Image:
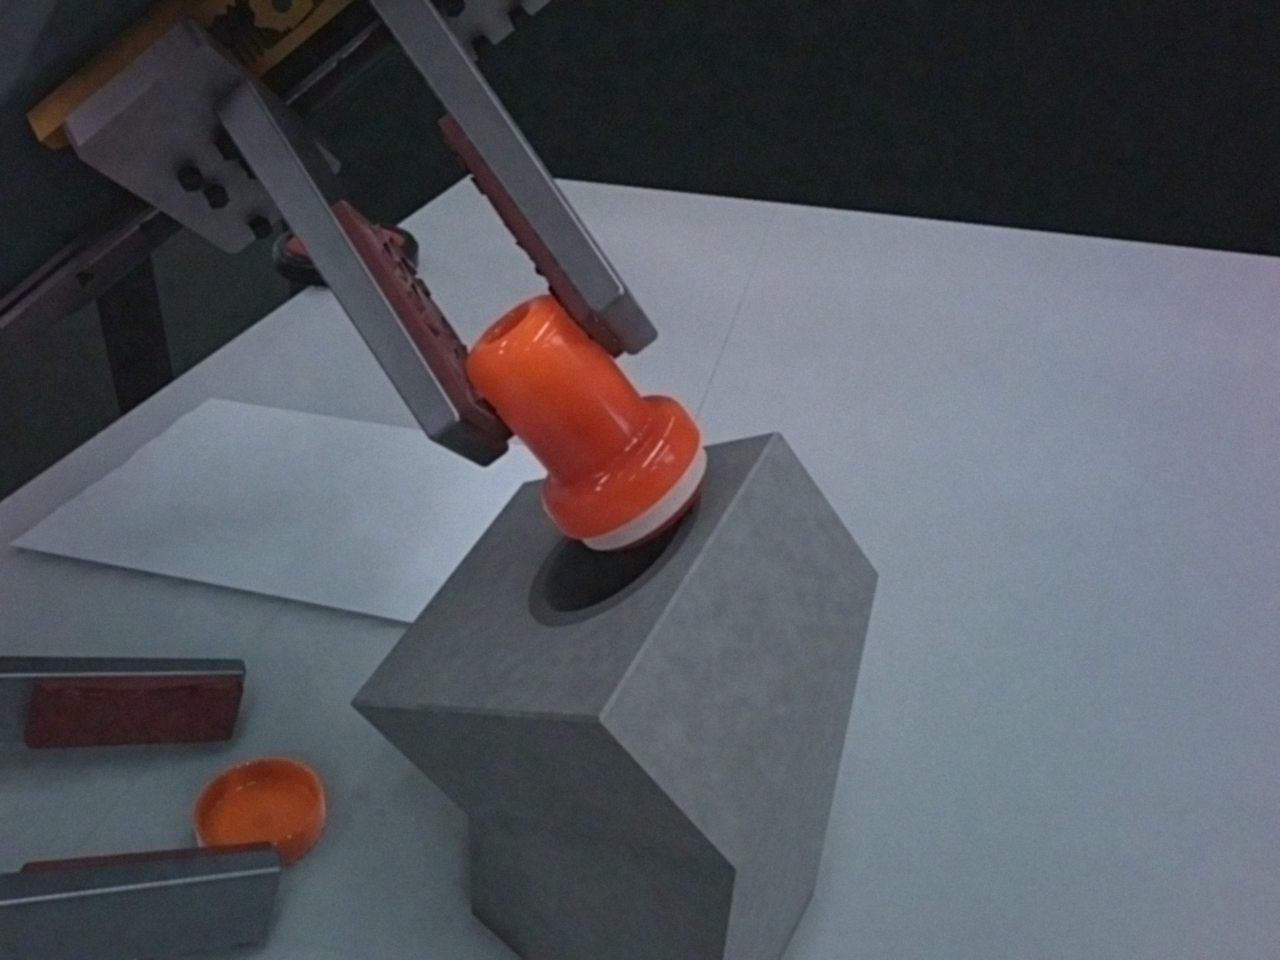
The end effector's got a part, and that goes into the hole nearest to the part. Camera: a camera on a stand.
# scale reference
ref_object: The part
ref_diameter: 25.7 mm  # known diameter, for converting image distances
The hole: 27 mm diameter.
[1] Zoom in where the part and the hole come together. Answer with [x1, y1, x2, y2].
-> [380, 290, 790, 700]
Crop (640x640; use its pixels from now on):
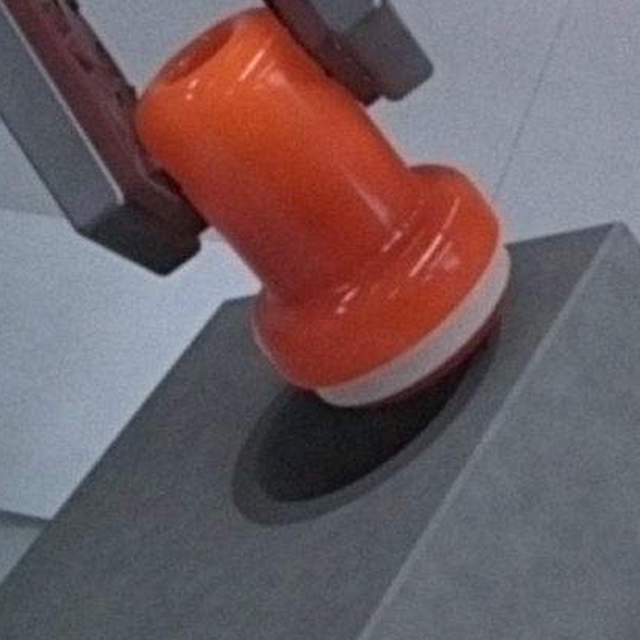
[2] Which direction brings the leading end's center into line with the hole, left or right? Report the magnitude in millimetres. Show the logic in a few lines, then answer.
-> Leading end at [421, 333], hole at [362, 401]
Gap along the axis ≈ 3.0 mm
Pushed straight in, it lands at [438, 354]
Its miss has a component of 88.5 px right
Scale that way ≈ 10.06 px/mm
Offset = 88.5 / 10.06 = 8.8 mm
=> 8.8 mm left
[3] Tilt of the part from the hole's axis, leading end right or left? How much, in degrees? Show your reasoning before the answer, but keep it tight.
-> Leading end at [421, 333]
30 mm back along its center line: [233, 100]
If it were straight, that would be at [236, 97]
The difference has a component of 3.7 px left
At about 11.02 px/mm, that's 3.7 / 11.02 = 0.3 mm
Its back end leans asin(0.3 / 30) = 1° that way, so its leading end points right
=> 1° right
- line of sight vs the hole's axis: 64°
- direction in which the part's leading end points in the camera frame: [0.57, 0.71, 0.41]
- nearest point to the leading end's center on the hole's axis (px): [345, 380]
